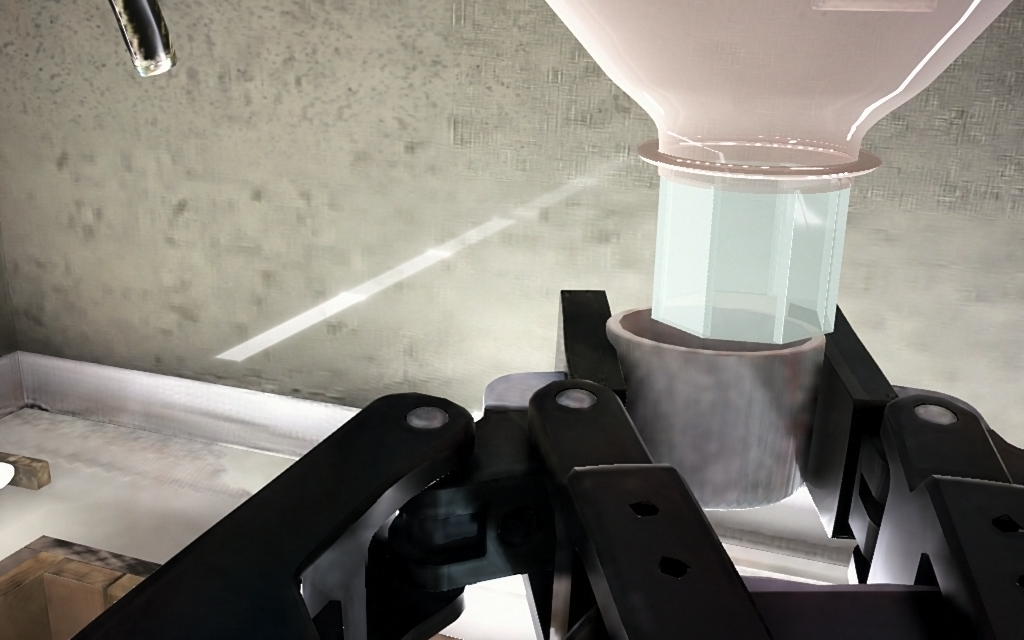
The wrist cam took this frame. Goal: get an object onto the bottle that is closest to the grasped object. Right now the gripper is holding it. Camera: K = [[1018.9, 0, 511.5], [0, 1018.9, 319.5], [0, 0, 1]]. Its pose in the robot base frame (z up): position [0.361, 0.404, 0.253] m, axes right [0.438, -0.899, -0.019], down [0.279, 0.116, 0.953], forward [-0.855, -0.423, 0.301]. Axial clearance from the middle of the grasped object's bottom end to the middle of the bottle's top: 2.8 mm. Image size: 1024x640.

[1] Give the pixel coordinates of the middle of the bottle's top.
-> x=739, y=313
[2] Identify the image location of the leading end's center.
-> x=714, y=325
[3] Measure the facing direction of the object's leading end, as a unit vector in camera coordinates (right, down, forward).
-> [0.04, -0.97, -0.24]
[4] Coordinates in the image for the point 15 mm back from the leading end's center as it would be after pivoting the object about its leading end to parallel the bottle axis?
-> x=706, y=418
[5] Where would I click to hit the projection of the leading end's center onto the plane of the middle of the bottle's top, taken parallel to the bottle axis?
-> x=716, y=307
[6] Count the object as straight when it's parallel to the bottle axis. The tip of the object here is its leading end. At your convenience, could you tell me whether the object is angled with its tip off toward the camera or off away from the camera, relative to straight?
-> Away
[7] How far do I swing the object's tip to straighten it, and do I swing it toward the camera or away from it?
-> 4°, toward the camera
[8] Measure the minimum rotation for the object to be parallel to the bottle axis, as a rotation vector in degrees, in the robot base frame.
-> [3, -3, 0]
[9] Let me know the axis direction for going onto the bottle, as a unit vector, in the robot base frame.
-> [0.00, 0.00, -1.00]
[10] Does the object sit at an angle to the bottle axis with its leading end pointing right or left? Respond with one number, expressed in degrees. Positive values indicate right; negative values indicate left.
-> 0
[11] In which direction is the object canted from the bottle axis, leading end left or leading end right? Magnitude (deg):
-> 0°
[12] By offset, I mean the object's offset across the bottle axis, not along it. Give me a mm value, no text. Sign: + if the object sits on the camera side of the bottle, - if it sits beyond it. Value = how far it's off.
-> -2
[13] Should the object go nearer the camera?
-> Yes
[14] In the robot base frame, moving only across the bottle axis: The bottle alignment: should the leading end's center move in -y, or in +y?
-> -y
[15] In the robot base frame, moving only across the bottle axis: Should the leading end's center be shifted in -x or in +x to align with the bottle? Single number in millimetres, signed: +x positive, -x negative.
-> 4
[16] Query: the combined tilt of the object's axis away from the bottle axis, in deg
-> 4
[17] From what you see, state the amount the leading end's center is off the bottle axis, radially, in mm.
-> 4
